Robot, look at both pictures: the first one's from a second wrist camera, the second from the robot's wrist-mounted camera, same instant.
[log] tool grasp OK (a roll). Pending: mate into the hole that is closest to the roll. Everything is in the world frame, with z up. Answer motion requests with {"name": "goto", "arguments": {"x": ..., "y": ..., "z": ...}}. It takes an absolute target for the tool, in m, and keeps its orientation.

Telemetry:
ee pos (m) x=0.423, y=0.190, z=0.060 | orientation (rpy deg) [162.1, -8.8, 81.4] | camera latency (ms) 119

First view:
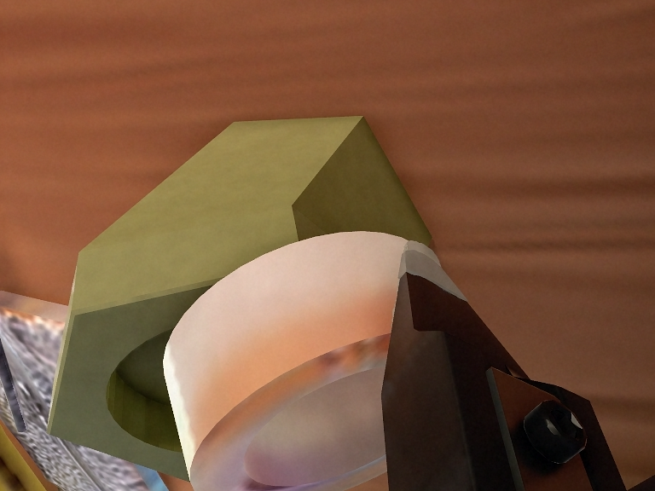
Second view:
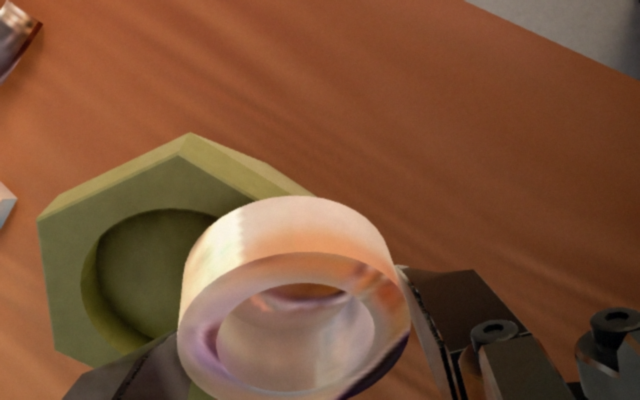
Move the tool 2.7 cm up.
{"name": "goto", "arguments": {"x": 0.423, "y": 0.190, "z": 0.087}}
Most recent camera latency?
119 ms
